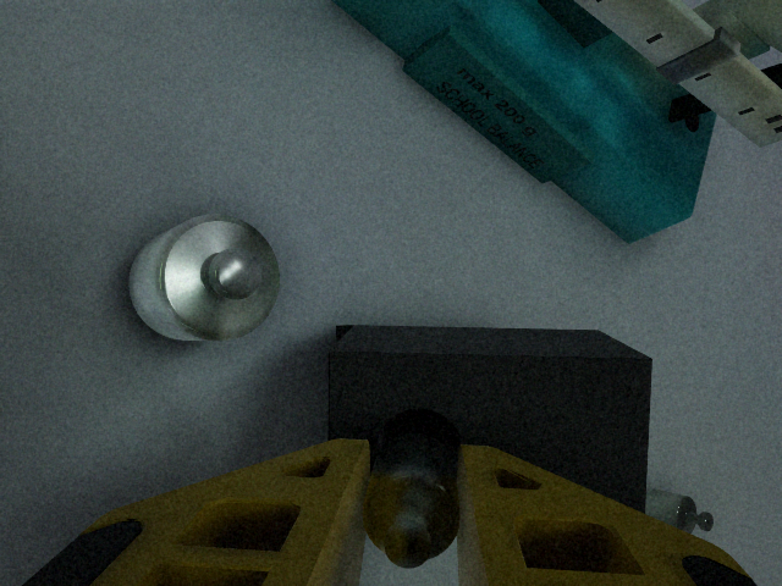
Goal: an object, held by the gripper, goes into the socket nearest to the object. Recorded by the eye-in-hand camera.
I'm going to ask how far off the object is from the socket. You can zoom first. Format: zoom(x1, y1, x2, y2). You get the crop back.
zoom(300, 346, 540, 586)
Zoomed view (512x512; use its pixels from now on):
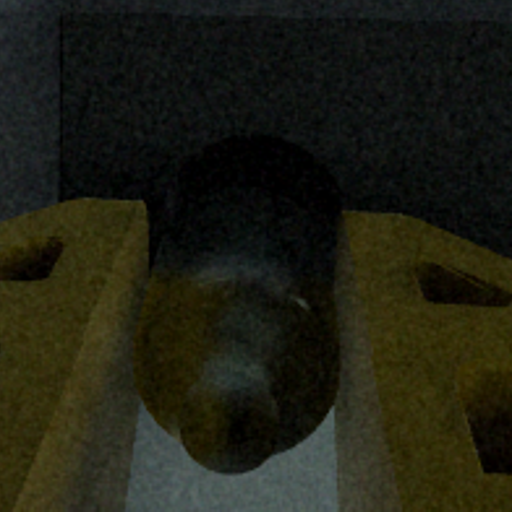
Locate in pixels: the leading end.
[246, 268]
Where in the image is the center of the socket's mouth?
[254, 224]
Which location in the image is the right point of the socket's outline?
[347, 234]
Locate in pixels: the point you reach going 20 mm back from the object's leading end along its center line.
[230, 410]
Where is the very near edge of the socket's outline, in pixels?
[262, 134]
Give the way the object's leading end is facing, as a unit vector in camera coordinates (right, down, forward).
[0.09, -0.16, 0.98]
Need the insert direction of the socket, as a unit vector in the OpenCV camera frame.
[0.07, -0.08, 0.99]
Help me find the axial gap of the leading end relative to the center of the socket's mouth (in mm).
3 mm
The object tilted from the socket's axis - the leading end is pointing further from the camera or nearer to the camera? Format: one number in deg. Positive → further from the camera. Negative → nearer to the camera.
-5
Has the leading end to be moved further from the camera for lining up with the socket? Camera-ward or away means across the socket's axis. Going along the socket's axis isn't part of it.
no
